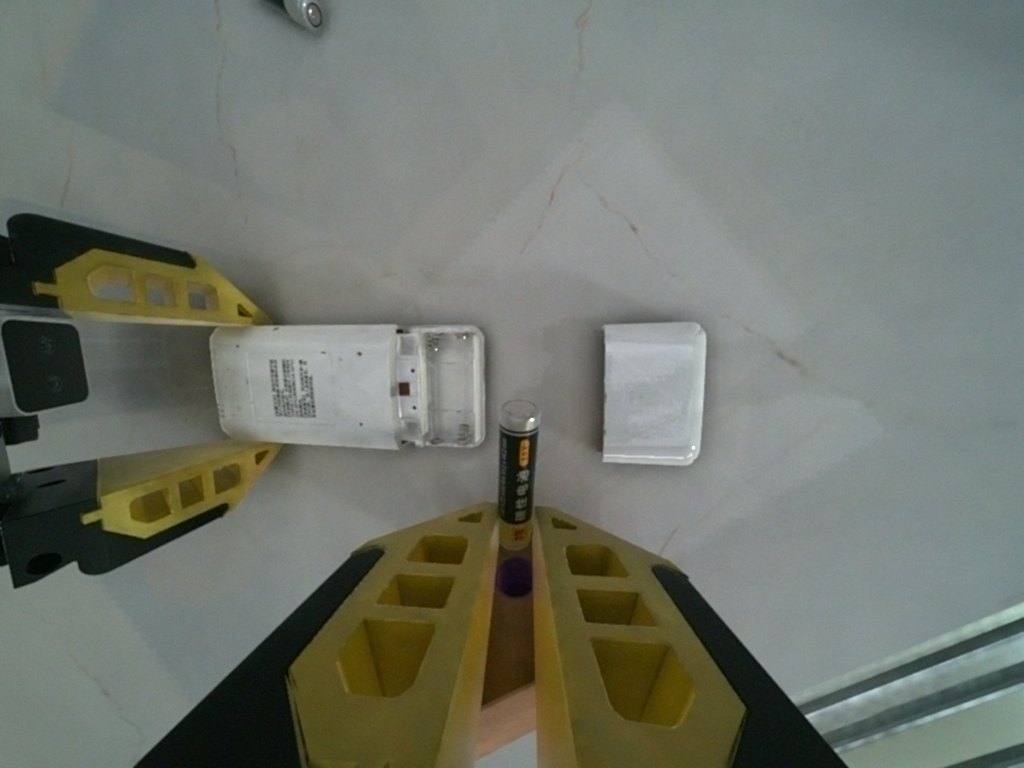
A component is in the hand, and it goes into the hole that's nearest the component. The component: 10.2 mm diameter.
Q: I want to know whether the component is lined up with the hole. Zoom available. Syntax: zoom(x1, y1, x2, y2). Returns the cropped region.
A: zoom(400, 360, 640, 600)
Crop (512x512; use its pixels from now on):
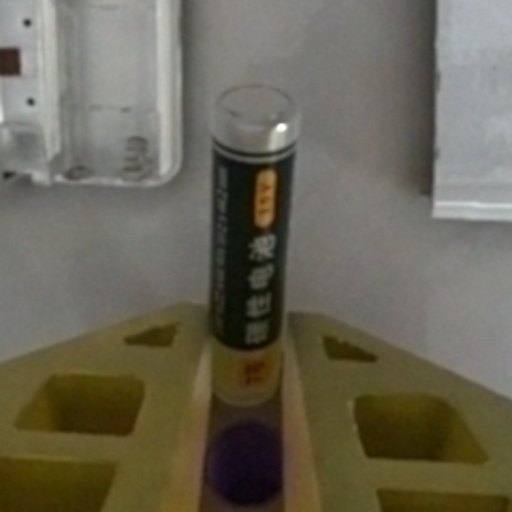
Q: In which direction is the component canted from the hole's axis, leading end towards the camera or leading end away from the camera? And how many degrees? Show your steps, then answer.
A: If it were straight, the component would be seen about 35° from end-on
It's seen about 39° from end-on
Its tail end leans 39 - 35 = 4° away from the camera, so its leading end points towards the camera
Answer: 4° towards
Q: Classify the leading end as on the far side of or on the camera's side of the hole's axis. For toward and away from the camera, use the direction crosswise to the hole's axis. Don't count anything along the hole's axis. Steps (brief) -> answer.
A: Leading end at (242, 381), hole at (247, 462)
Gap along the axis ≈ 16.3 mm
Pushed straight in, it lands at (251, 450)
Its miss has a component of 10.9 px away from the camera
Scale that way ≈ 6.72 px/mm
Offset = 10.9 / 6.72 = 1.6 mm
Answer: Far side
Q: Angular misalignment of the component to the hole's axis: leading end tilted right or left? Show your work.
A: Leading end at (242, 381)
30 mm back along its center line: (250, 206)
If it were straight, that would be at (223, 219)
The difference has a component of 29.2 px right
At about 8.29 px/mm, that's 29.2 / 8.29 = 3.5 mm
Its tail end leans asin(3.5 / 30) = 7° that way, so its leading end points left
Answer: Left
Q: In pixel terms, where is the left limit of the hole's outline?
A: (207, 468)
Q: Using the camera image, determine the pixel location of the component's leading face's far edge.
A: (239, 352)
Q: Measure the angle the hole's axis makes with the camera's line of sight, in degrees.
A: 30
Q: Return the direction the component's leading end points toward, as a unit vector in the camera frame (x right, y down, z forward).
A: [-0.03, 0.92, 0.40]
